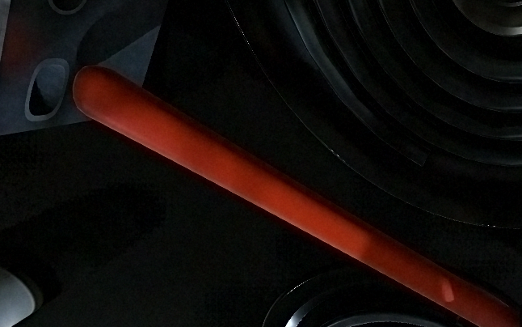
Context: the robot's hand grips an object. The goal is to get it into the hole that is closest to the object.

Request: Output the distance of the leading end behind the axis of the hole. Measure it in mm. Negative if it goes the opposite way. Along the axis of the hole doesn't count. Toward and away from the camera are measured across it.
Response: -3.1
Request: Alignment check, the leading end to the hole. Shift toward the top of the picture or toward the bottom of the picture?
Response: down
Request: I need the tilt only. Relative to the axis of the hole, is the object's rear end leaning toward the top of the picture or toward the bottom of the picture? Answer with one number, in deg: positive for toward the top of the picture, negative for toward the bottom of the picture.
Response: -1
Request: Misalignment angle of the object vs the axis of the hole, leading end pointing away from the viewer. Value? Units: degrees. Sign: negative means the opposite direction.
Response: 1
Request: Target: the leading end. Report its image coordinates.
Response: (79, 81)
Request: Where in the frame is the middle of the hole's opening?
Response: (47, 90)
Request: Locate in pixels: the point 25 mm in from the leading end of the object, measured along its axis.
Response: (164, 129)
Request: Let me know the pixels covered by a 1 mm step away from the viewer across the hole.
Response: 2.7
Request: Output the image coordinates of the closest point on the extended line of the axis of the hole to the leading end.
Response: (71, 103)
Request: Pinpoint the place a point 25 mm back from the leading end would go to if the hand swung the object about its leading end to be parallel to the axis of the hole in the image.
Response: (166, 129)
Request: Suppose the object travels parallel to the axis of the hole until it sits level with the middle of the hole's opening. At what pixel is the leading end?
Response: (55, 67)
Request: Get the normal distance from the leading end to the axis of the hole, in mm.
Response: 7.7 mm
